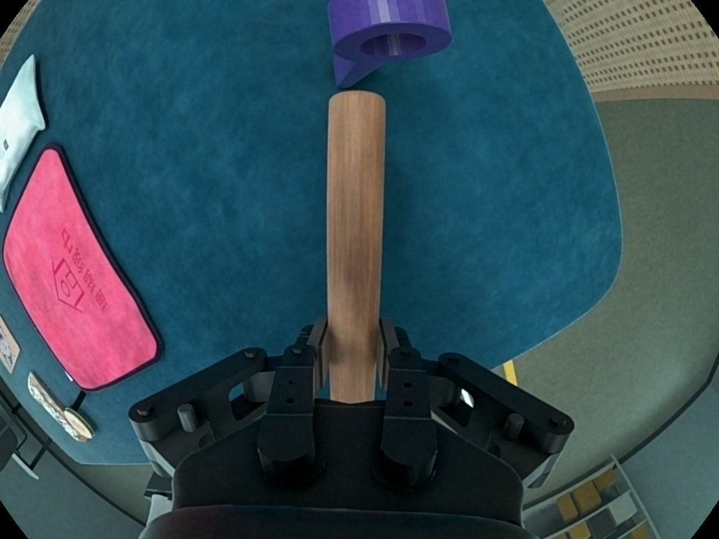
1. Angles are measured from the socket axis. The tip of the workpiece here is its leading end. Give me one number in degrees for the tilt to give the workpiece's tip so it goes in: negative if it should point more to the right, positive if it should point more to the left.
+8°
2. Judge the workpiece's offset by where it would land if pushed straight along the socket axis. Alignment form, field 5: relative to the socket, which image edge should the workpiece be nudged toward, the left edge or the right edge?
Right edge
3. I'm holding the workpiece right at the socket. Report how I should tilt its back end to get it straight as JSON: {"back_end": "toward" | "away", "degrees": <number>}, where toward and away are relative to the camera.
{"back_end": "away", "degrees": 7}
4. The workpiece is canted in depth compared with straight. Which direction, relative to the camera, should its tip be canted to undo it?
Toward the camera
